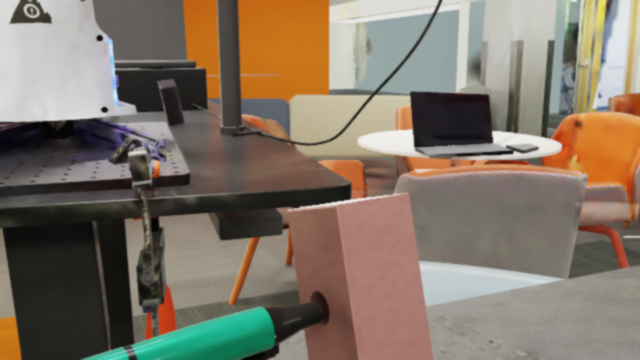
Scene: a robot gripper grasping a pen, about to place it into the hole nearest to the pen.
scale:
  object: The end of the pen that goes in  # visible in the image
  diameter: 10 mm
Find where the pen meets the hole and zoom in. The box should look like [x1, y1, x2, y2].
[210, 160, 410, 360]
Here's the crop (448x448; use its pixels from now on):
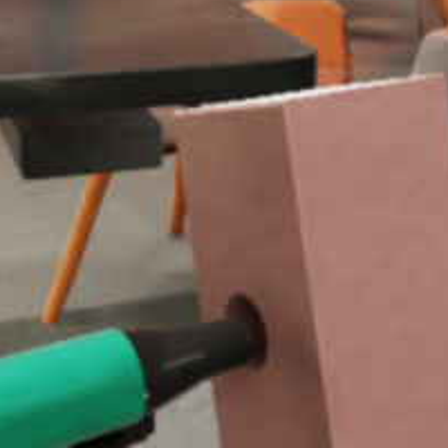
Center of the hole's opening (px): (245, 332)
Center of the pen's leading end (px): (243, 339)
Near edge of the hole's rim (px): (265, 327)
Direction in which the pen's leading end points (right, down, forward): [0.83, -0.13, 0.54]
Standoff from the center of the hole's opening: 5 mm
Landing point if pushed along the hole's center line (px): (277, 330)
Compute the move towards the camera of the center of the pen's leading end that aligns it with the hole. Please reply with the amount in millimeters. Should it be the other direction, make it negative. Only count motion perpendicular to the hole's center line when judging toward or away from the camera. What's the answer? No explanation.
-8
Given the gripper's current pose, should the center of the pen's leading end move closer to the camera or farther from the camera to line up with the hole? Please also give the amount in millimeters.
8 mm farther
